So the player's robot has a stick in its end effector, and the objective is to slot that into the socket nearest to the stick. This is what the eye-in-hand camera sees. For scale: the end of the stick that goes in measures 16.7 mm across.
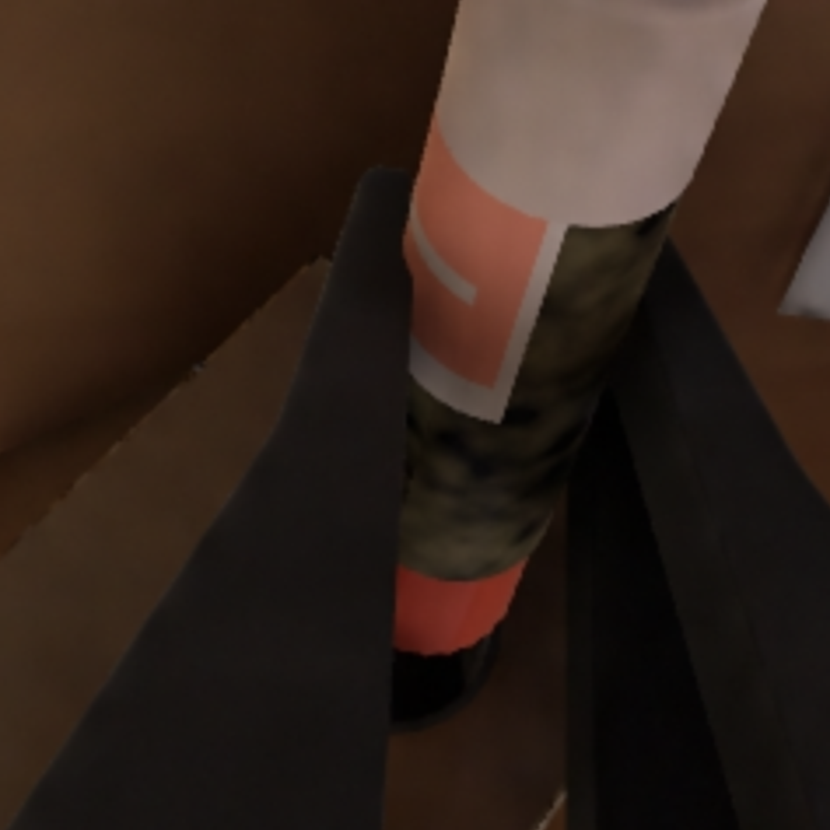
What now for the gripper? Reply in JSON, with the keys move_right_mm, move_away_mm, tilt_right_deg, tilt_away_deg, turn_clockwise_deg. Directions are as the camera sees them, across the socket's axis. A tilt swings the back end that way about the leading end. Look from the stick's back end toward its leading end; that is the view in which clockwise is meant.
{"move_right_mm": -1.8, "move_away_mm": 0.3, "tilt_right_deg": 1, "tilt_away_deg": -4, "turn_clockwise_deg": 0}

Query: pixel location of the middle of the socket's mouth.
(389, 618)

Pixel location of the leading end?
(423, 573)

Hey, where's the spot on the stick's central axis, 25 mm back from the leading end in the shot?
(471, 424)

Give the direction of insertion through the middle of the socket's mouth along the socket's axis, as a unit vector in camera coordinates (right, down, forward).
[-0.19, 0.65, 0.73]

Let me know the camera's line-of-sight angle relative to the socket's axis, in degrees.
24

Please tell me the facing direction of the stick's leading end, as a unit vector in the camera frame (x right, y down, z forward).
[-0.19, 0.70, 0.69]

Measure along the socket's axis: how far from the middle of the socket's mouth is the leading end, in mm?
12 mm

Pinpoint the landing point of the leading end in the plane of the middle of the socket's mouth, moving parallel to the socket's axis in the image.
(405, 627)

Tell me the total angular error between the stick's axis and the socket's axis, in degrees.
4
